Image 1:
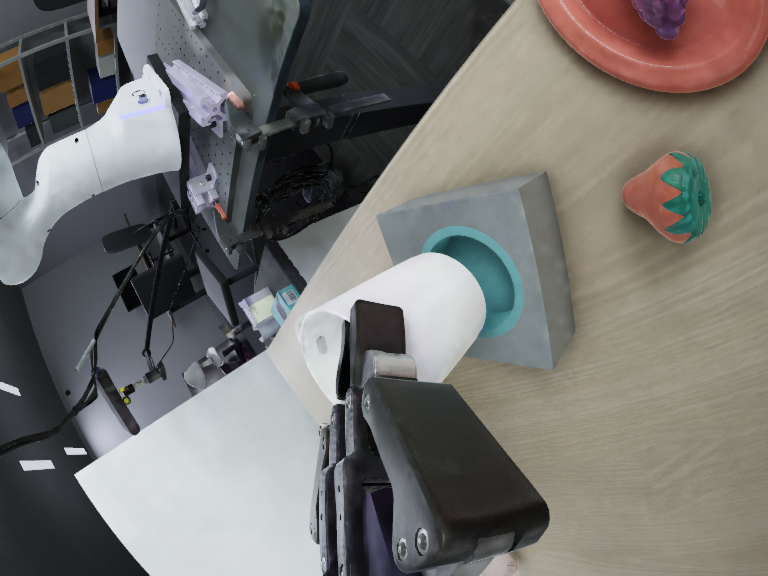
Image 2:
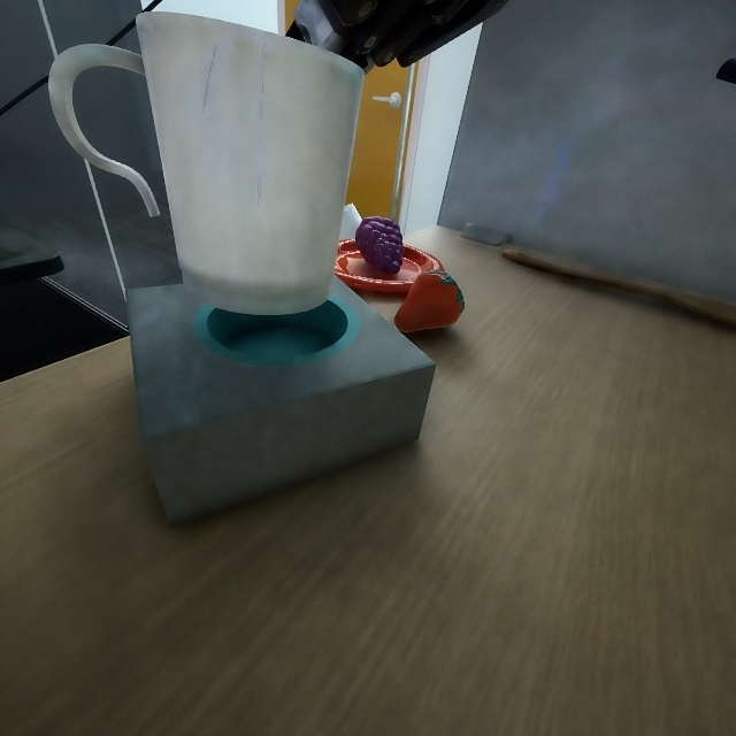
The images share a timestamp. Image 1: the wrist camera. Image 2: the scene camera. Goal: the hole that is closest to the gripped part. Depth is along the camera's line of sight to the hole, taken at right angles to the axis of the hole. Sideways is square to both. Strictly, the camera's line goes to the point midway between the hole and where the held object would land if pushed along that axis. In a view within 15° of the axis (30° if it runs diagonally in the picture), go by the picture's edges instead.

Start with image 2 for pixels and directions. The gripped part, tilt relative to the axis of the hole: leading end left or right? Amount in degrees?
left, 4°
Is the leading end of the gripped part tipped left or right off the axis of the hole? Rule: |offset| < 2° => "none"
left
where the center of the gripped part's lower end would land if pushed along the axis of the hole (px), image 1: [457, 286]
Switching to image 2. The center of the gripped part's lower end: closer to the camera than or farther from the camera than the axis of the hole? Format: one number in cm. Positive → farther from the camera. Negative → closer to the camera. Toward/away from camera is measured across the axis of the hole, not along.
-0.34
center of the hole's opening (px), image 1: [467, 285]
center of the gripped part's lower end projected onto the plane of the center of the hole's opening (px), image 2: [262, 322]
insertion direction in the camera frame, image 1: [0.68, -0.45, 0.58]
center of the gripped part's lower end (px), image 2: [260, 285]
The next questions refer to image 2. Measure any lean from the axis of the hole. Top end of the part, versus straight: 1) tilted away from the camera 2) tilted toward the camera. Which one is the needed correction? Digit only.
2
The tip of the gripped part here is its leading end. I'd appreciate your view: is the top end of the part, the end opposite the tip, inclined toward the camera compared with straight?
No
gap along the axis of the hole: 1.90 cm
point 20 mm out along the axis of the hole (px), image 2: [278, 280]
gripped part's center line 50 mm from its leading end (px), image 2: [261, 162]
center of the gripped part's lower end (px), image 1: [441, 300]
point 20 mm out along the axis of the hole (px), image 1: [450, 300]
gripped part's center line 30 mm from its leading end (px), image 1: [414, 323]
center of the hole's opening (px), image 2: [279, 318]
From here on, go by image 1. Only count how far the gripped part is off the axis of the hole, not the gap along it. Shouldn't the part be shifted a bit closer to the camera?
Yes
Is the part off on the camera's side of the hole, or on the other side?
the other side
